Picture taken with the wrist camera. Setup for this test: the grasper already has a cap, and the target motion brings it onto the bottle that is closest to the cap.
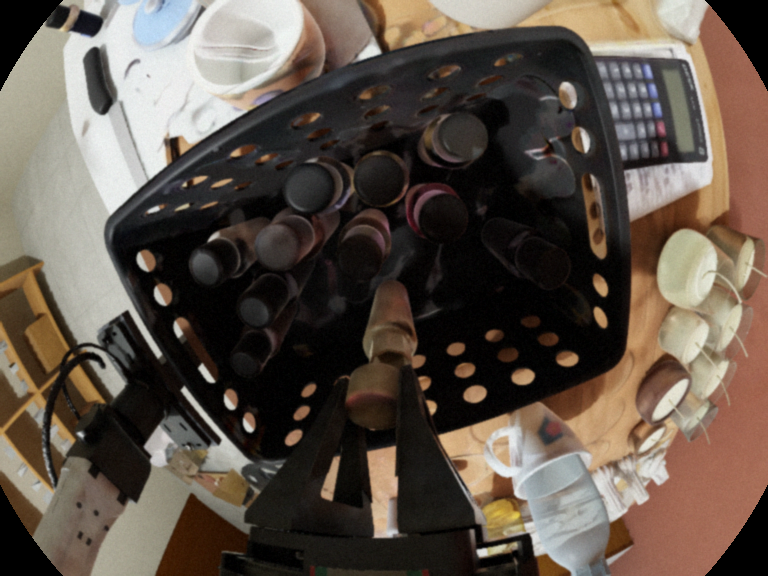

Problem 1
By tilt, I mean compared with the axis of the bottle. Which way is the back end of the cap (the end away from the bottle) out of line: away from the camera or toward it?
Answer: Away from the camera

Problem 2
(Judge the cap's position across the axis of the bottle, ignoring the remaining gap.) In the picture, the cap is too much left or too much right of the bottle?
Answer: Too much left

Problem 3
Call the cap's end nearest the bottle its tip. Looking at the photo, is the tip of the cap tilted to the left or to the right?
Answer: To the right.

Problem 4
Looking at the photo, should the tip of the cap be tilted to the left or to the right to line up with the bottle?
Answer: To the left.

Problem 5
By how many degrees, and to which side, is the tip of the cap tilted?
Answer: 3.7° to the right
